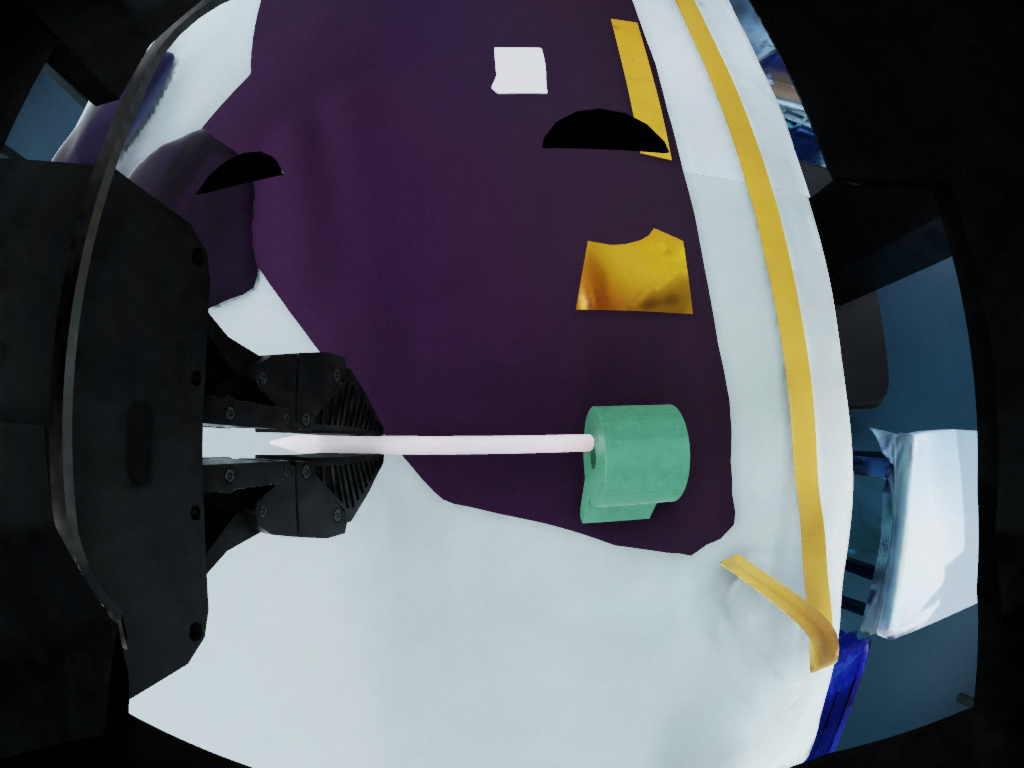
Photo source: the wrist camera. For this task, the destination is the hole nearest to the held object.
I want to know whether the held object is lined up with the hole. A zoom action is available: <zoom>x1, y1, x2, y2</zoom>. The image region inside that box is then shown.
<zoom>530, 390, 630, 490</zoom>
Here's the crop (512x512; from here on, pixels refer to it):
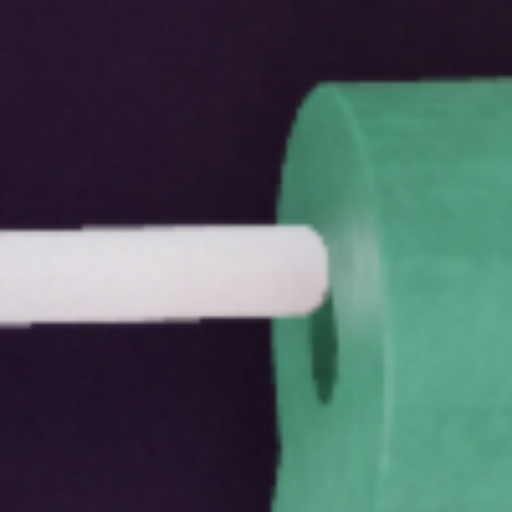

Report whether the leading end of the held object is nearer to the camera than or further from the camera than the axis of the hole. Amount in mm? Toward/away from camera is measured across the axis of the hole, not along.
Can't tell exactly from this view: somewhere between 10.0 mm nearer and 0.0 mm. I'd look again from closer, or from another side.

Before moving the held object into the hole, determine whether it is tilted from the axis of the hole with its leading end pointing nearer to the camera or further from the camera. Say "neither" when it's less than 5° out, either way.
Further

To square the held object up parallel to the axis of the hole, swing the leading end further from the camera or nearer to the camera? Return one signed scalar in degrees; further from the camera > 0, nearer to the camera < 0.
-9

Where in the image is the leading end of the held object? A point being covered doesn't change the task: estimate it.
[314, 269]

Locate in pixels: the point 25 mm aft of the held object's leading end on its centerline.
[64, 276]

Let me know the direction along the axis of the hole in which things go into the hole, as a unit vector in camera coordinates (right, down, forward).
[1.00, -0.01, 0.04]

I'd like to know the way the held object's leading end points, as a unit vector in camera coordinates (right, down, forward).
[0.98, 0.01, 0.19]

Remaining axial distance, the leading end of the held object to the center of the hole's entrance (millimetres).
1.0 mm

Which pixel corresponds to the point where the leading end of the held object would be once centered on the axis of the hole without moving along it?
[313, 342]

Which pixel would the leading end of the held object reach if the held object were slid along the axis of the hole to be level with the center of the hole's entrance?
[325, 268]
